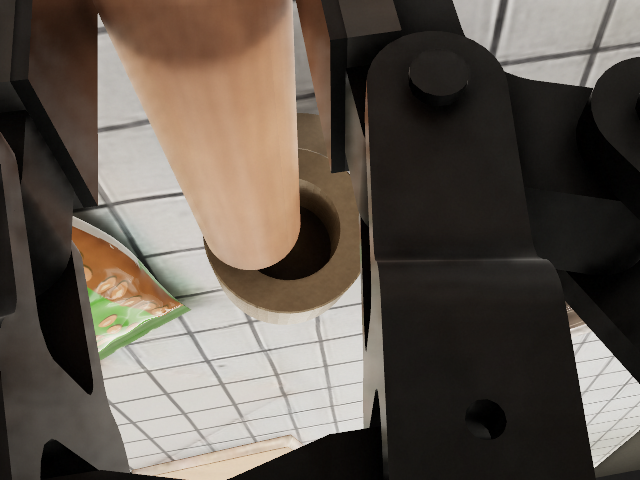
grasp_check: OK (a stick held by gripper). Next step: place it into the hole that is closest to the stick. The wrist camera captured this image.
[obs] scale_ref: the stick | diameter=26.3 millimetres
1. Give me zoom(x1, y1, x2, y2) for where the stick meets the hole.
zoom(160, 40, 470, 350)
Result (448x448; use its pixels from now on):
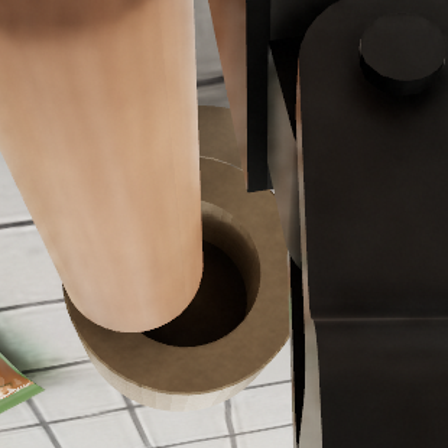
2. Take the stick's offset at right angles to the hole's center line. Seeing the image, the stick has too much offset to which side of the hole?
The left
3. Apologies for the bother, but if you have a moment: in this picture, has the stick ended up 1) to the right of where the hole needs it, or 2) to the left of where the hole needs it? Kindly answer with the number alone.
2
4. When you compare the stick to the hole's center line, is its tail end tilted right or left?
Left
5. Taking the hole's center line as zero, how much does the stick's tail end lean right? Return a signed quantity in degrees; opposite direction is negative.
-3.2
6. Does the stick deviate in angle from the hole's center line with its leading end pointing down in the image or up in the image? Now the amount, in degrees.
Down, 5.9°
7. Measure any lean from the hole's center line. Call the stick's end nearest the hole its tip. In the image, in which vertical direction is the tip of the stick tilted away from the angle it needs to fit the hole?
Down
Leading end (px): [133, 267]
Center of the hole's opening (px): [185, 271]
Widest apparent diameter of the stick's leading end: 138 px
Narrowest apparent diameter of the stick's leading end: 130 px
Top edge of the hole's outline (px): [185, 198]
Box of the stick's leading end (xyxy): [64, 203, 201, 334]
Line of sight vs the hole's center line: 11.5°
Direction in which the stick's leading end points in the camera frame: [-0.01, 0.28, 0.96]
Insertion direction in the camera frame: [-0.07, 0.18, 0.98]
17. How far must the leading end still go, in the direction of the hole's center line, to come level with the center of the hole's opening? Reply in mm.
Unclear when looking along the axis: roughly 0 to 13 mm. A side view would settle it.
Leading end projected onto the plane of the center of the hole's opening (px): [133, 273]
